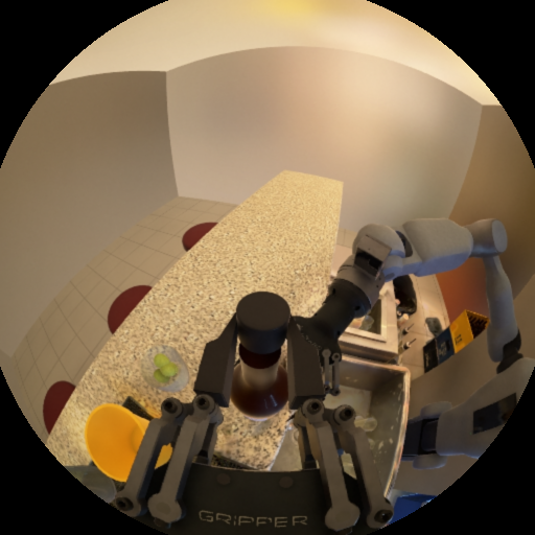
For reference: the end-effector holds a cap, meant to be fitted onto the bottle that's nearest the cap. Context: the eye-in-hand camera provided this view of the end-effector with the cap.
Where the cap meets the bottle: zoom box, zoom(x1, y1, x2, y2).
zoom(210, 280, 320, 390)
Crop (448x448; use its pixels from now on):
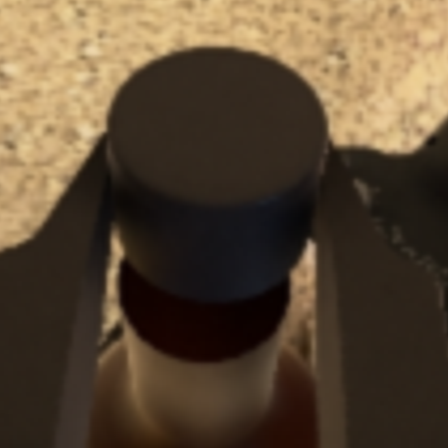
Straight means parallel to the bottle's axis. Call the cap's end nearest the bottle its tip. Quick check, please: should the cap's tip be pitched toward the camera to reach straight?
No
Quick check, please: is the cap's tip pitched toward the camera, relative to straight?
Yes
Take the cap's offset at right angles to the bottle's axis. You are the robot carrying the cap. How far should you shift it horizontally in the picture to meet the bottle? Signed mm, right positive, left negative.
-1.2 mm
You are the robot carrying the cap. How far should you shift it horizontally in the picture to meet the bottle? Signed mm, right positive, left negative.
-1.2 mm
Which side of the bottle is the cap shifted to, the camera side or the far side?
The far side, 8.2 mm.
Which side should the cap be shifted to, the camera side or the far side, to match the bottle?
The camera side, 8.2 mm.
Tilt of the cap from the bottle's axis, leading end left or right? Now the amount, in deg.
0°
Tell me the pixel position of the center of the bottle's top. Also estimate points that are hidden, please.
(204, 279)
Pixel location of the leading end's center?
(213, 218)
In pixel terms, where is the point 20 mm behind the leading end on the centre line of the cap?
(217, 134)
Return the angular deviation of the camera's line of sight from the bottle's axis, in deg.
23°
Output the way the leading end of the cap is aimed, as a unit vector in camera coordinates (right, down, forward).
[-0.04, 0.83, 0.56]
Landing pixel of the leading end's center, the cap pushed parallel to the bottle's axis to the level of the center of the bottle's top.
(213, 234)
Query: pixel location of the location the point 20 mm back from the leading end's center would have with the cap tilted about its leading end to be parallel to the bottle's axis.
(216, 152)
